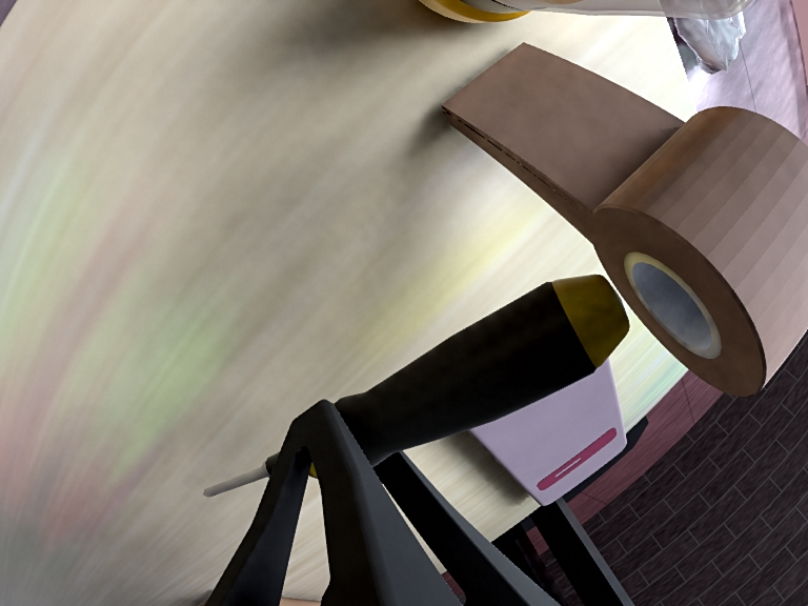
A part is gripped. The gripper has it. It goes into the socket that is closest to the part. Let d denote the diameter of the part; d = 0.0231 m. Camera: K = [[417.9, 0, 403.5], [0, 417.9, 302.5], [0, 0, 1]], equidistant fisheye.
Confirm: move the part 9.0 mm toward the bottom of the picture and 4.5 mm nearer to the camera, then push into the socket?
Not yet. Tilt the part's tail end 14° toward the bottom of the picture and 12° nearer to the camera, pivoting on its leading end. Then make that move, and guide it straight in.

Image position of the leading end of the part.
(621, 298)

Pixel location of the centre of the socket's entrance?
(671, 306)

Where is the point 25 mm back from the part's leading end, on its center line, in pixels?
(525, 350)

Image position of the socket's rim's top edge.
(633, 265)

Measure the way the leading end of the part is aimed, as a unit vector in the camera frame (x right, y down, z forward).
[0.79, -0.48, -0.39]

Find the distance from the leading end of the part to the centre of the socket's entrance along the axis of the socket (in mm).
5.9

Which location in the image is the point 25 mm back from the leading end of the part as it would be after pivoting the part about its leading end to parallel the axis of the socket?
(538, 374)

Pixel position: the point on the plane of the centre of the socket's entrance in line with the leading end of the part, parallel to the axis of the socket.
(638, 281)
